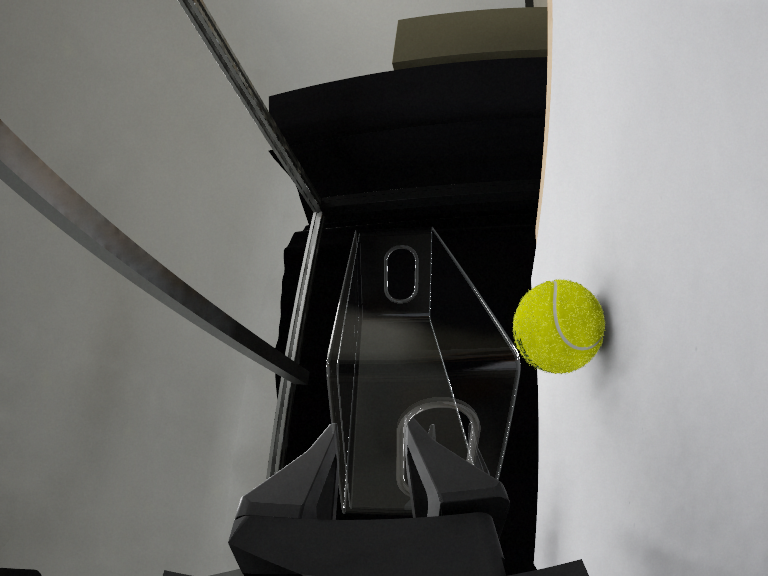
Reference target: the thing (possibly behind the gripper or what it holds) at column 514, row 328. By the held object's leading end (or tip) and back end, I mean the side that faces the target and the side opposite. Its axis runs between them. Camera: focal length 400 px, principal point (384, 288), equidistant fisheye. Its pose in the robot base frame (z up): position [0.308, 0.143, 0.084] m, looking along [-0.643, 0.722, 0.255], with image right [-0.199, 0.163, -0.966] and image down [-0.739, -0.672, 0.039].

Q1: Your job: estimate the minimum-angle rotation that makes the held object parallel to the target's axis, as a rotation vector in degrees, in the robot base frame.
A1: [-11, -11, 0]
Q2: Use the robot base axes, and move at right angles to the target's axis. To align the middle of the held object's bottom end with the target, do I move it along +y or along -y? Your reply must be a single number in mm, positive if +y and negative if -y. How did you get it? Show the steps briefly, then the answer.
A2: Move toward the bottom of the picture ≈ 0.9 mm, along [-0.67, -0.74, 0.00]
Move to the far side ≈ 4.2 mm, along [-0.74, 0.67, 0.00]
y: 0.9 × -0.74 + 4.2 × 0.67 = 2.1 mm
Answer: 2.1
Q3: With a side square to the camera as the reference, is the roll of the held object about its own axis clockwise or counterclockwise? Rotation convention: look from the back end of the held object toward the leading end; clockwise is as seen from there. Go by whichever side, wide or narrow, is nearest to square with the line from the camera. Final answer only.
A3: clockwise
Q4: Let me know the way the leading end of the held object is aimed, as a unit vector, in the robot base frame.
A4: [-0.20, 0.19, -0.96]
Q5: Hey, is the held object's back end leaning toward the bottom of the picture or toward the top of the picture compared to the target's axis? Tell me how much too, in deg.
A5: down, 1°
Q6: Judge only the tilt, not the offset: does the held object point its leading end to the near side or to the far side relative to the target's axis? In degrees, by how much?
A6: far side, 16°
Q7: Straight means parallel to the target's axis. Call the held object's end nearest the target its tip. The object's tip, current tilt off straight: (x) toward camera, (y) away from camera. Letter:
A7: y
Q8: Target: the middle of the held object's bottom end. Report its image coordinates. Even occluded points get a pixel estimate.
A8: (454, 328)
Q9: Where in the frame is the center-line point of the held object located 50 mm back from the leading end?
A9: (383, 330)
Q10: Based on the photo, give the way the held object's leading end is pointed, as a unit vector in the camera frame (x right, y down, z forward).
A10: [1.00, -0.02, 0.02]
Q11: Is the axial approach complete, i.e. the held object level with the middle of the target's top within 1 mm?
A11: no
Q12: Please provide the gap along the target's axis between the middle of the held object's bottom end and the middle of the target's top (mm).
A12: 42.2 mm
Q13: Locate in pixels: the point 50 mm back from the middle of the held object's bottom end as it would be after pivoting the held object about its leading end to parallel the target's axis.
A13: (385, 329)
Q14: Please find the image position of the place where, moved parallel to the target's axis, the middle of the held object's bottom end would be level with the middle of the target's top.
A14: (514, 326)
